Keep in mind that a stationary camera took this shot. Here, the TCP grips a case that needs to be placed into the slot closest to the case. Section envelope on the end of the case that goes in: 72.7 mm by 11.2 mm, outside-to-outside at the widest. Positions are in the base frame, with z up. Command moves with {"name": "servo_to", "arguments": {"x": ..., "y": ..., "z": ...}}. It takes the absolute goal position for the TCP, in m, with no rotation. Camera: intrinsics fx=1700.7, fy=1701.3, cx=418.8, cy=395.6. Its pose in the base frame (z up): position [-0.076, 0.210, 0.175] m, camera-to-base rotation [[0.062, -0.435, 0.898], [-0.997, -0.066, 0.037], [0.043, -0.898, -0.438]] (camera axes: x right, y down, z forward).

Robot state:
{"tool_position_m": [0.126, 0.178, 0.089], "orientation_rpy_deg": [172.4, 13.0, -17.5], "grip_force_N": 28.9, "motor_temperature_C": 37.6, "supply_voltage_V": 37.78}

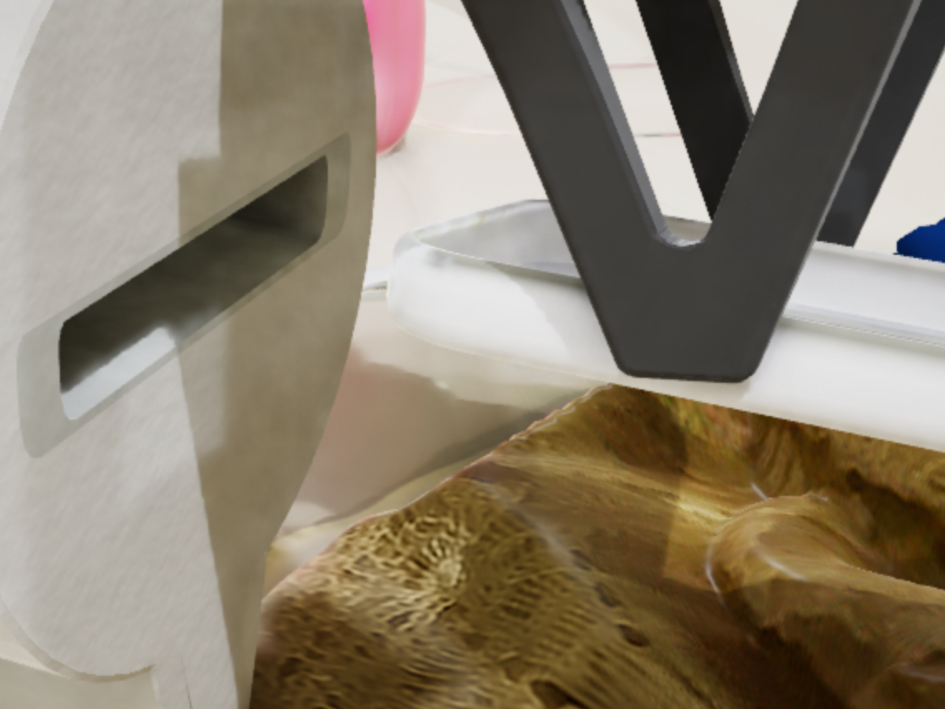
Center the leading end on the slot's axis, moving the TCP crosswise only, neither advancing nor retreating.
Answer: {"name": "servo_to", "arguments": {"x": 0.118, "y": 0.181, "z": 0.082}}
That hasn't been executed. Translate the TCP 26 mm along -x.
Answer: {"name": "servo_to", "arguments": {"x": 0.100, "y": 0.178, "z": 0.089}}
